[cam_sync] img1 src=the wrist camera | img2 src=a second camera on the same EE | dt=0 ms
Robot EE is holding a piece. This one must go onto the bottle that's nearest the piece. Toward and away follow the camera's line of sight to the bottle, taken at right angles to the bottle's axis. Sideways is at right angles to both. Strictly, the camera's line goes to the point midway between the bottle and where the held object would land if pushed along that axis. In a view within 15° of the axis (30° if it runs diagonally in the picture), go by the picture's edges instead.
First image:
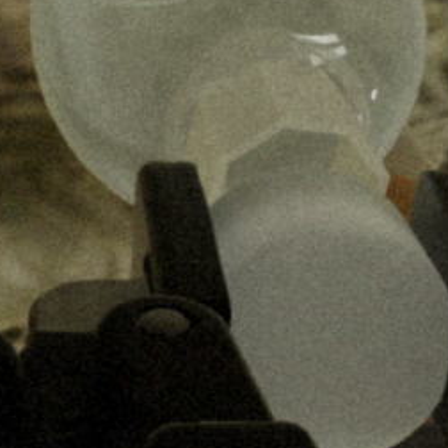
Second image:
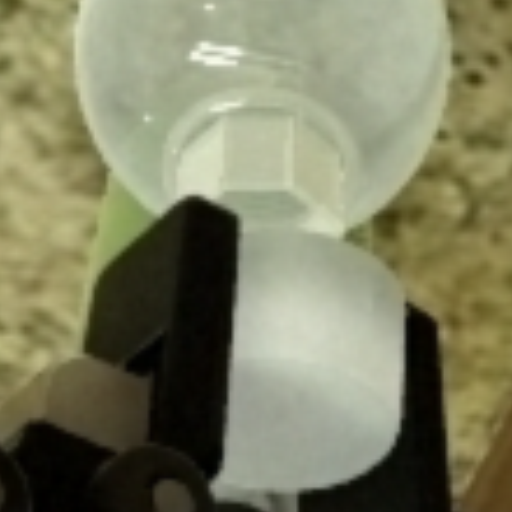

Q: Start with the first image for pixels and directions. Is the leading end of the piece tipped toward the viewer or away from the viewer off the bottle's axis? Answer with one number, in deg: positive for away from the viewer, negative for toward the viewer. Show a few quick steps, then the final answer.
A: If it were straight, the piece would be seen about 37° from end-on
It's seen about 25° from end-on
Its rear end leans 37 - 25 = 12° toward the viewer, so its leading end points away from the viewer
Answer: 12
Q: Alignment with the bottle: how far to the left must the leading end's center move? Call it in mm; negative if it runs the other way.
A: -3.7
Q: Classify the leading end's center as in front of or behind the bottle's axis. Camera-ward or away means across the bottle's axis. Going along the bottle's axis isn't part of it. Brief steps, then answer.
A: The first image: leading end at (297, 282), bottle at (296, 199)
The second image: leading end at (289, 303), bottle at (258, 249)
Let g be the gap along the axis, d the offset away from the first image's camera, and s the offset to the right in the first image
s ≈ -3.7 mm
In the first image it looks 9.0 mm out along the axis: 0.56 g + 0.83 d + 0.02 s = 9.0
In the second image it looks 6.5 mm out along the axis: 0.63 g - 0.77 d - 0.13 s = 6.5
Solving: g = 12.6 mm, d = 2.5 mm
Answer: behind
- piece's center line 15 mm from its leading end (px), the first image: (321, 338)
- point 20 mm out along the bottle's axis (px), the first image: (336, 292)
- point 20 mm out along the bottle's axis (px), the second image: (253, 353)
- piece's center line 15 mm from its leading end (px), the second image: (279, 405)
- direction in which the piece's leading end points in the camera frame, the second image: [-0.02, -0.74, 0.68]
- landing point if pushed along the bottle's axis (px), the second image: (290, 240)
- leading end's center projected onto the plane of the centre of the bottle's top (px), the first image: (274, 225)
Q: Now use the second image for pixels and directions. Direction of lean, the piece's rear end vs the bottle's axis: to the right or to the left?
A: left
